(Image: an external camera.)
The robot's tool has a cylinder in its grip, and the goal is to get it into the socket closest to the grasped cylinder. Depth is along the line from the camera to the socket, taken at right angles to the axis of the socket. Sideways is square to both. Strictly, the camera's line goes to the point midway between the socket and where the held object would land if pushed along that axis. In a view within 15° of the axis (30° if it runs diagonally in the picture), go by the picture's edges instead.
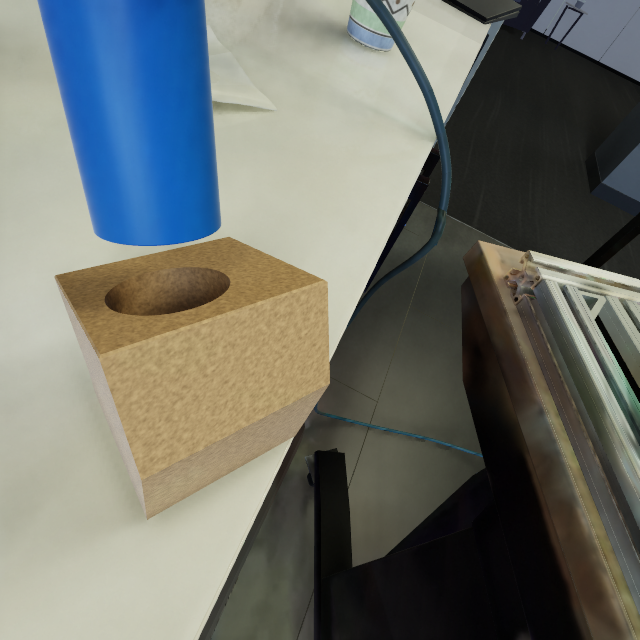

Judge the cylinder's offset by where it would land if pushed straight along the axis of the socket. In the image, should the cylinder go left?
Yes
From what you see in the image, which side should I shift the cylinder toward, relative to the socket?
The left
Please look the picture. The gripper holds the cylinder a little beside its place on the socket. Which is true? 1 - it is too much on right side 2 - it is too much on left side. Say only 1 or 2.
1
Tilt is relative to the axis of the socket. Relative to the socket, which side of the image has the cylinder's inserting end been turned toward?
Left
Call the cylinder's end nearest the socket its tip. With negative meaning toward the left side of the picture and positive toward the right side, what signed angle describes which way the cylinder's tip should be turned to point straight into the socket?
+3°
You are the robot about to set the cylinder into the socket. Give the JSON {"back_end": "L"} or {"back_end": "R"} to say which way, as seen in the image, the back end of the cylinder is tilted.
{"back_end": "R"}
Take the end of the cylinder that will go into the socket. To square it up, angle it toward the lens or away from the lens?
Toward the lens
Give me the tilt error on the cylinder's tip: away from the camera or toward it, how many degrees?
Away from the camera, 4°
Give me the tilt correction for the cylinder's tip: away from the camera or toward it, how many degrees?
Toward the camera, 4°
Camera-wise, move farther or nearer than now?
Nearer
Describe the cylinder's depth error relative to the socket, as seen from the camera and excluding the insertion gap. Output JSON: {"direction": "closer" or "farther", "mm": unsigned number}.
{"direction": "farther", "mm": 3.1}
